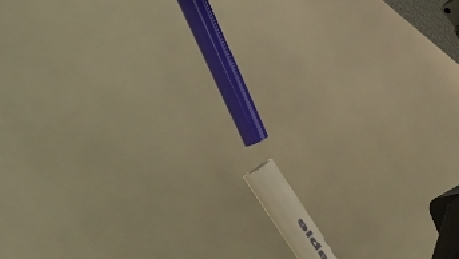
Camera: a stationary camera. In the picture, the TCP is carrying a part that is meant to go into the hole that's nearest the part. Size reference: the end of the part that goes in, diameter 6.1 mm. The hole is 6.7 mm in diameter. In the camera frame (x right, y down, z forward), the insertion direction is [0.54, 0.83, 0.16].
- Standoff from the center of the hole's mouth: 5.7 mm
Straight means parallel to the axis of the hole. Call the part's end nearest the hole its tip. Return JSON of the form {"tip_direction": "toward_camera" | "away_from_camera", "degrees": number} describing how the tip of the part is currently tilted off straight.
{"tip_direction": "away_from_camera", "degrees": 6}
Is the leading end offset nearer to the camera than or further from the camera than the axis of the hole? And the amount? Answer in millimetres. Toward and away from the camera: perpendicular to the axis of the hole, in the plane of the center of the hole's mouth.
Unclear from this view: somewhere between 5.0 mm nearer and 9.0 mm further. I'd look again from closer, or from another side.
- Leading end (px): (256, 140)
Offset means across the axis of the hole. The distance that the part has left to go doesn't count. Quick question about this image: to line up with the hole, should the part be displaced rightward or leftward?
It should be displaced leftward.
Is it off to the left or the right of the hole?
right
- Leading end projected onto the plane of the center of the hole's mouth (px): (269, 161)
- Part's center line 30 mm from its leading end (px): (201, 19)
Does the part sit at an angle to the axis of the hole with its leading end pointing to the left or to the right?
Left
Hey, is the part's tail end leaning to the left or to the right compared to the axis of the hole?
Right
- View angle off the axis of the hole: 84°
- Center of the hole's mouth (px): (257, 167)
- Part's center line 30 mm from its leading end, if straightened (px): (183, 30)
